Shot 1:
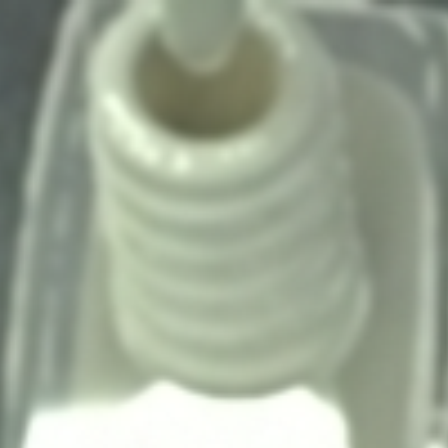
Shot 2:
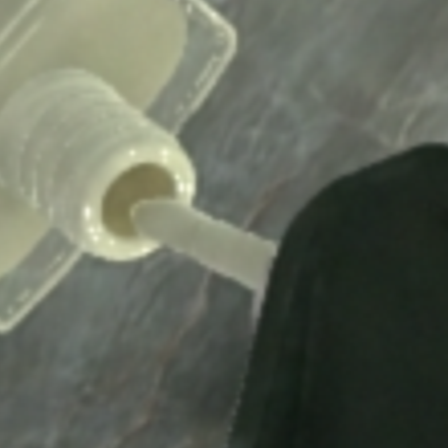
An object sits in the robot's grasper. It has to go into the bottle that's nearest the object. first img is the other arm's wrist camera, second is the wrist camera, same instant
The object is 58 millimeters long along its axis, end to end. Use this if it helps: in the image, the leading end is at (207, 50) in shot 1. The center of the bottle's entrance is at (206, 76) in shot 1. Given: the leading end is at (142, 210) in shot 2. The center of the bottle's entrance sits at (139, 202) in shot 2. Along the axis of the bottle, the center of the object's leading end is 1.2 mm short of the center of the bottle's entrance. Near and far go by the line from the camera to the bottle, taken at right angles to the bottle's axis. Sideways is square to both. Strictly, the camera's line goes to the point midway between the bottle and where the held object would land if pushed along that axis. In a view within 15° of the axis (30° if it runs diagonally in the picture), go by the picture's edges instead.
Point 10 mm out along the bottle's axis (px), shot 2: (204, 250)
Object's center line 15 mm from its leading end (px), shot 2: (245, 258)
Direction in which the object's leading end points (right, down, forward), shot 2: [-0.60, -0.27, 0.75]
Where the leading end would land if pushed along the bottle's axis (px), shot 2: (135, 204)
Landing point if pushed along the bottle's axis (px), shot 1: (211, 69)
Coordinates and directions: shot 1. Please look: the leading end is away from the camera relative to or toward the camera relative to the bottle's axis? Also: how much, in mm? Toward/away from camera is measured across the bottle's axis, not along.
0 mm
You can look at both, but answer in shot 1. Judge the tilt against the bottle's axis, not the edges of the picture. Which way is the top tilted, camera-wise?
Toward the camera.
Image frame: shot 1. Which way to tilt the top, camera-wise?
Away from the camera.
